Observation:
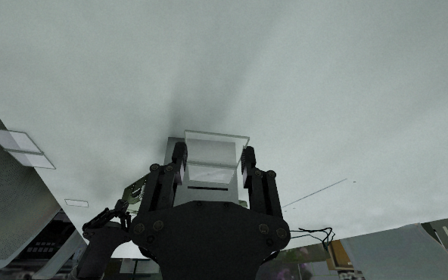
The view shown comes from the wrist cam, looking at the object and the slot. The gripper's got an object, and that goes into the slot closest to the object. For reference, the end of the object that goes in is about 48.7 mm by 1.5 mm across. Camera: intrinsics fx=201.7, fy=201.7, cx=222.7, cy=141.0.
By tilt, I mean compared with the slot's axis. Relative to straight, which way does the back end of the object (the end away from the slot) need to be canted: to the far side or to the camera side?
Far side
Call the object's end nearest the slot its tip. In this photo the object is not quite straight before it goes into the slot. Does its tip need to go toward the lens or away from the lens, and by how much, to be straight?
Toward the lens, 5.4°
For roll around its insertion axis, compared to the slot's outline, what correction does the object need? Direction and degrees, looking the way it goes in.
Counterclockwise 3.7°
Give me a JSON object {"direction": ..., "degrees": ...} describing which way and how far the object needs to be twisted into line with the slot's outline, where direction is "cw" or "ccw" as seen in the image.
{"direction": "ccw", "degrees": 3.7}
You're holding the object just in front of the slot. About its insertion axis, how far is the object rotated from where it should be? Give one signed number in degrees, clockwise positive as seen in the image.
+3.7°
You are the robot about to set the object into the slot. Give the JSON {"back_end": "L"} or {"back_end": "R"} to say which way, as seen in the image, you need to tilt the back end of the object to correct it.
{"back_end": "R"}
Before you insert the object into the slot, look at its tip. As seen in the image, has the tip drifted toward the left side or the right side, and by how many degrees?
The right side, 2.2 degrees
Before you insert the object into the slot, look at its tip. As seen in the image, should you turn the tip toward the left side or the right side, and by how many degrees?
The left side, 2.2 degrees
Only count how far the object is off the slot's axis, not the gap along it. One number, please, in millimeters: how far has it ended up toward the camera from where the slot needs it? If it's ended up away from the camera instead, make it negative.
-2 mm
